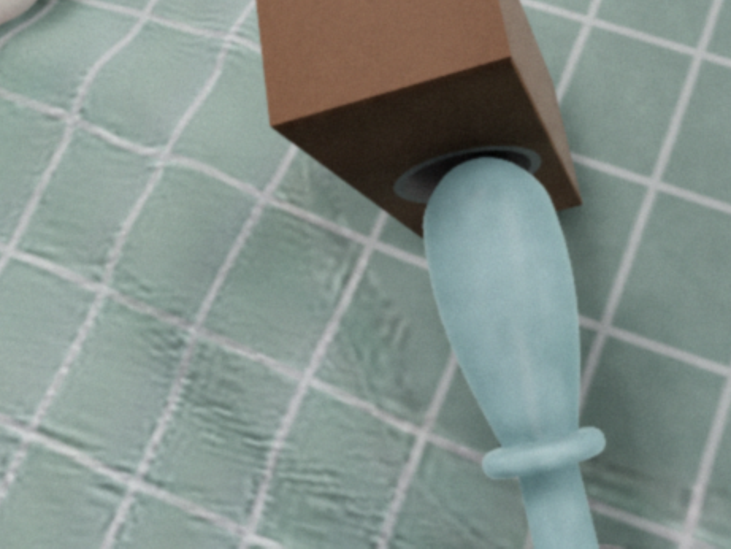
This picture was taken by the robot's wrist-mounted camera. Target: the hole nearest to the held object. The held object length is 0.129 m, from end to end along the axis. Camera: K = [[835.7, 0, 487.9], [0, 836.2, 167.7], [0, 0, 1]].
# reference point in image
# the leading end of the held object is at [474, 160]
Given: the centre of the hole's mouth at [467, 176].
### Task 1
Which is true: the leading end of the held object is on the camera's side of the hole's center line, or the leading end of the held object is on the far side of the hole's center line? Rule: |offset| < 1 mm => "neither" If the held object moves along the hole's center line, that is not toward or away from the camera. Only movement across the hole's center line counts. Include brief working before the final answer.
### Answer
Leading end at [474, 160], hole at [467, 176]
Gap along the axis ≈ 2.6 mm
Pushed straight in, it lands at [472, 150]
Its miss has a component of 24.4 px towards the camera
Scale that way ≈ 1.46 px/mm
Offset = 24.4 / 1.46 = 16.7 mm
=> camera's side
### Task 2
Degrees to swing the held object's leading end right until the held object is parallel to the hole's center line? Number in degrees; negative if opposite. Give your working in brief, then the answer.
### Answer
Leading end at [474, 160]
50 mm back along its center line: [524, 375]
If it were straight, that would be at [517, 375]
The difference has a component of 6.7 px right
At about 4.61 px/mm, that's 6.7 / 4.61 = 1.5 mm
Its back end leans asin(1.5 / 50) = 2° that way, so its leading end points left
=> 2
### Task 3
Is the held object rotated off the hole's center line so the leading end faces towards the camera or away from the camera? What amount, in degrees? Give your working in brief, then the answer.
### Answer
If it were straight, the held object would be seen about 69° from end-on
It's seen about 75° from end-on
Its back end leans 75 - 69 = 6° away from the camera, so its leading end points towards the camera
=> 6° towards
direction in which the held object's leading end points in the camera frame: [-0.22, -0.94, 0.25]
